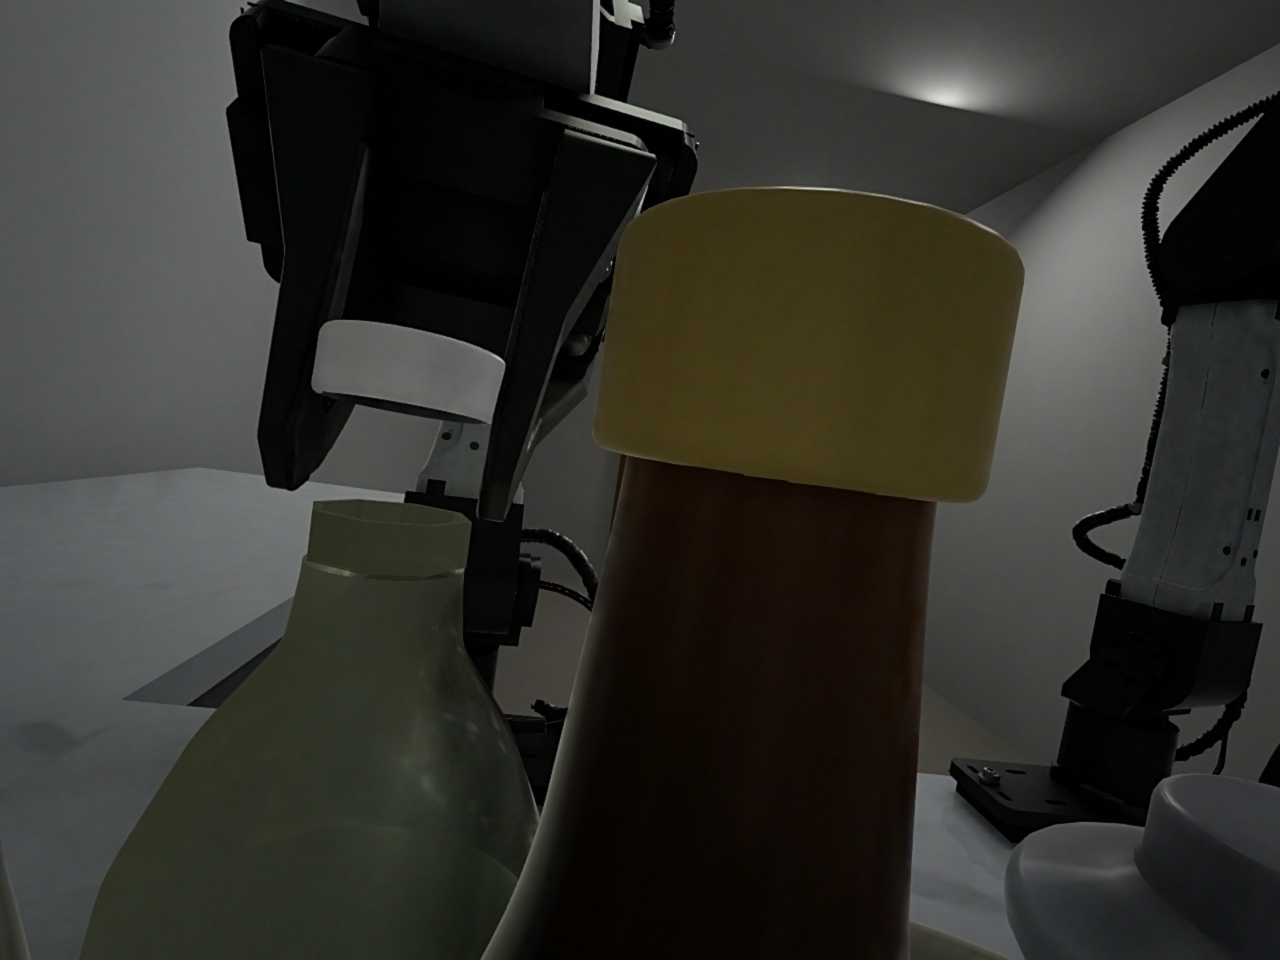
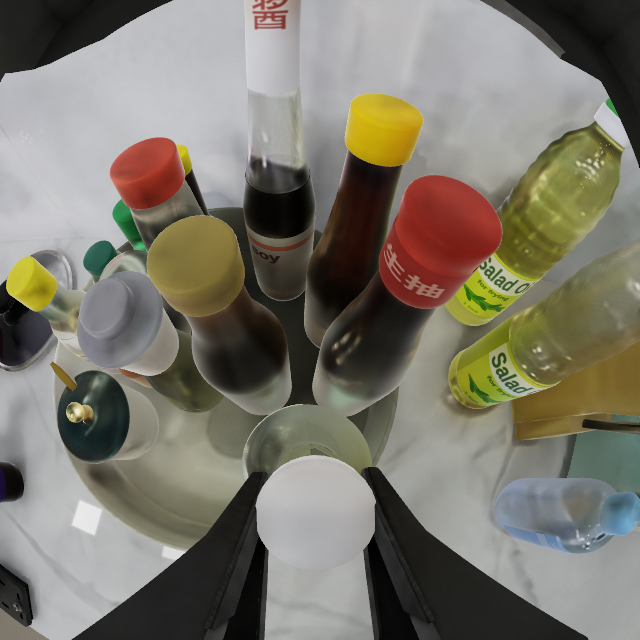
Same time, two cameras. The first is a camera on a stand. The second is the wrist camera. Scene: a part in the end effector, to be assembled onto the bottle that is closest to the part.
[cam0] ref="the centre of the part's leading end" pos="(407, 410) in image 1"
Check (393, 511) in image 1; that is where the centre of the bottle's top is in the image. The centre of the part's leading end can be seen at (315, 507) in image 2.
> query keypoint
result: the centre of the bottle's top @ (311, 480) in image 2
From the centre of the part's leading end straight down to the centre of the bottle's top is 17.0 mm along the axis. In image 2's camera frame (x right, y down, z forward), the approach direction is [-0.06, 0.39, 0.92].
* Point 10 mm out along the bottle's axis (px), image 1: (400, 452)
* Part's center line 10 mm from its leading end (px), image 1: (416, 353)
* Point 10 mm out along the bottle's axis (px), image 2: (312, 484)
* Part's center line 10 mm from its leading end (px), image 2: (316, 517)
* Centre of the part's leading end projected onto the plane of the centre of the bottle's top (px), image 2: (313, 498)
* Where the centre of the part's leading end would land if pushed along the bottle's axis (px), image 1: (395, 506)
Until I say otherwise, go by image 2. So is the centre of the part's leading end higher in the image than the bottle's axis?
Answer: No
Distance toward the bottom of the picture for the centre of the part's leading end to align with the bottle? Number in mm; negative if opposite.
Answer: -6.1
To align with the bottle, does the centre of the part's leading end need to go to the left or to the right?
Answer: Left
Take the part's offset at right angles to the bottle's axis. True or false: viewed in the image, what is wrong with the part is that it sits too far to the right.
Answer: True
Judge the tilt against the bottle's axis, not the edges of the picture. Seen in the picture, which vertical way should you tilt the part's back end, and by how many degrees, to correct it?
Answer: Up, 4°
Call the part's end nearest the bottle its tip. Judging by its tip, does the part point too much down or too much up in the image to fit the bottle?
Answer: up
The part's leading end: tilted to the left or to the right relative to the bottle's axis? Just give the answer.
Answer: Right
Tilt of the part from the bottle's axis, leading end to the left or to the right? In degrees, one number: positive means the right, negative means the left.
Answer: 2
